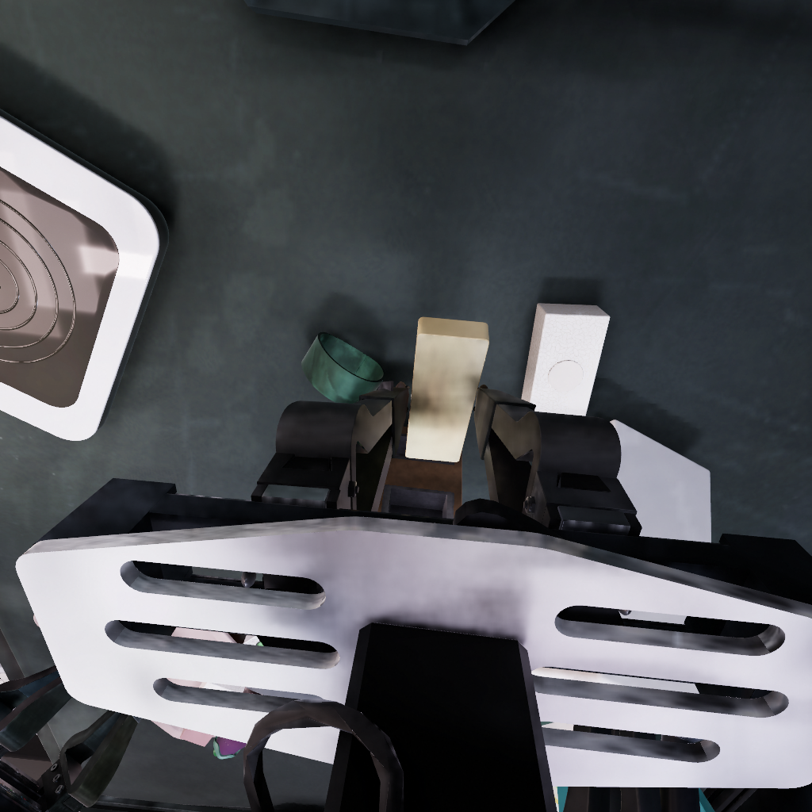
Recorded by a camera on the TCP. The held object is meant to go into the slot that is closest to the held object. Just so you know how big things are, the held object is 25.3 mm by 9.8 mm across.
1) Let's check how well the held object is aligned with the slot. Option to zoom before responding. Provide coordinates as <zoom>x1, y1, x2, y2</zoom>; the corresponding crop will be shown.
<zoom>210, 260, 540, 590</zoom>
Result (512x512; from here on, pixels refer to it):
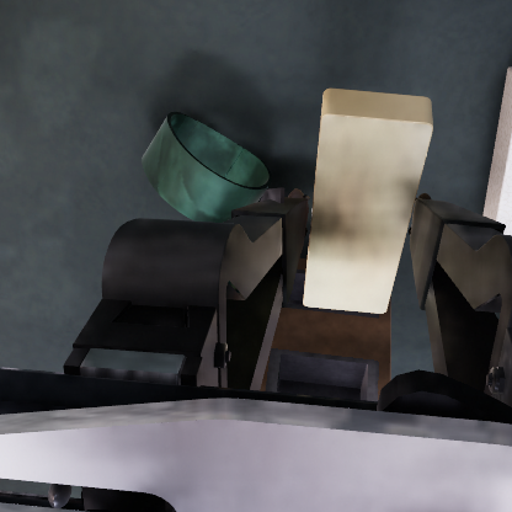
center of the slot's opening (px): [323, 377]
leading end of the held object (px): [344, 297]
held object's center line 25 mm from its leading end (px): [353, 245]
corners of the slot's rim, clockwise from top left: [280, 353], [367, 363], [366, 402], [276, 391]
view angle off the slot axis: 30°
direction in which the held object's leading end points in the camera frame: [-0.06, 0.66, 0.75]
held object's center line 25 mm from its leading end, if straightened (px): [356, 246]
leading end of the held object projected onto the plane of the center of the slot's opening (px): [332, 352]
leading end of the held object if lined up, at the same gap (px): [334, 323]
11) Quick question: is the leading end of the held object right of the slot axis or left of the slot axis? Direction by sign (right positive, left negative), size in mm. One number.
1.5
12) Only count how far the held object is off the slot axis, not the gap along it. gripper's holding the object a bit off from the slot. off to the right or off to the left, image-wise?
to the right
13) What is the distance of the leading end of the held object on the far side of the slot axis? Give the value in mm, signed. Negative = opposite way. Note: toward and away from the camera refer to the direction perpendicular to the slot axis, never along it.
10.1
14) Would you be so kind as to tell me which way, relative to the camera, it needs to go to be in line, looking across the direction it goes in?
Toward the camera
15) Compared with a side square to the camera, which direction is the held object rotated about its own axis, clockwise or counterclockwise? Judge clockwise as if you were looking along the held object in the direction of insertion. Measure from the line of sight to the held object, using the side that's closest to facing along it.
counterclockwise
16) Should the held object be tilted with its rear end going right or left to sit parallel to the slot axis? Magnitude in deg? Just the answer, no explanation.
1° right
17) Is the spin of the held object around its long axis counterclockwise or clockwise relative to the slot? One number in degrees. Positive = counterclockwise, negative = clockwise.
0
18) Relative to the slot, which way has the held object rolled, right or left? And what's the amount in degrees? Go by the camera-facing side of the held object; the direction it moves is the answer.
0°
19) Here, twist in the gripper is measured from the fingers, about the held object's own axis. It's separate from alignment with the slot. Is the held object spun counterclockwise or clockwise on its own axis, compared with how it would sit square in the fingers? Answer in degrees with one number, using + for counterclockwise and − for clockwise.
1
